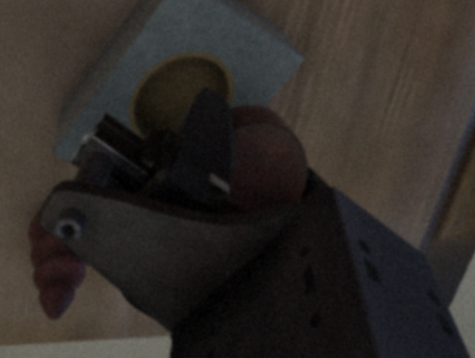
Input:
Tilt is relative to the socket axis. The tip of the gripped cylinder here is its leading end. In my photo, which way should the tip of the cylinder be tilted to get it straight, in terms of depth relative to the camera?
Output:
Toward the camera
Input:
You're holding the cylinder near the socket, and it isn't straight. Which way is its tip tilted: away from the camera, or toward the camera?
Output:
away
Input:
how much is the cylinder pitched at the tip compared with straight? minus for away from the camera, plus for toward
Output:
-14°
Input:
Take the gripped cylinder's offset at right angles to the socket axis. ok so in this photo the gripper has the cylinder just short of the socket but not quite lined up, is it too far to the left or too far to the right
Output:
too far to the right
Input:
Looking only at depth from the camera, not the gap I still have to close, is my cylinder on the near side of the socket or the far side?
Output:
It's on the far side.
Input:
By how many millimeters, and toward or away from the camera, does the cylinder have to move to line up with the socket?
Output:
4.6 mm toward the camera.
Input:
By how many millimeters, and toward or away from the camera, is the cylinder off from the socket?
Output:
4.6 mm away from the camera.
